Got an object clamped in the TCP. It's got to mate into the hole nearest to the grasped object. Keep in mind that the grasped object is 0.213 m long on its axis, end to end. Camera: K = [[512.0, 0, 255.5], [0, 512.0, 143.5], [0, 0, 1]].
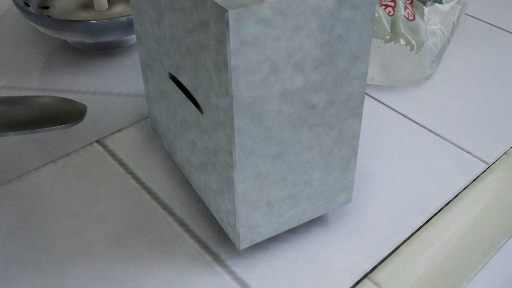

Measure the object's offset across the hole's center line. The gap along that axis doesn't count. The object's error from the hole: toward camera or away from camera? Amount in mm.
Away from camera, 3.9 mm.
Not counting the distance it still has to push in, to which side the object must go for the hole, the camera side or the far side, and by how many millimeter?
To the camera side, 3.9 mm.
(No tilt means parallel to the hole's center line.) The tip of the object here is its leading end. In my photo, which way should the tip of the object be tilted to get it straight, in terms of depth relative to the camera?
Toward the camera
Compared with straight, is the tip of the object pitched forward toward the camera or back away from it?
The tip is pitched back away from the camera.
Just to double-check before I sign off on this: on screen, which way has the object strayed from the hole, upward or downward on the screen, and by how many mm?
Upward, 2.7 mm
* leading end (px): [86, 107]
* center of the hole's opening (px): [184, 90]
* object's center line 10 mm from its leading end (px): [49, 110]
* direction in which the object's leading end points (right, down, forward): [0.81, -0.12, 0.58]
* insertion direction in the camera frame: [0.87, -0.30, 0.39]
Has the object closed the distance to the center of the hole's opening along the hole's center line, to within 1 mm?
no
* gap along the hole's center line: 28.5 mm
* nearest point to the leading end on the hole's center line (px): [90, 116]
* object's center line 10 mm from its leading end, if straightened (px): [50, 117]
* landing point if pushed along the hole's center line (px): [178, 82]
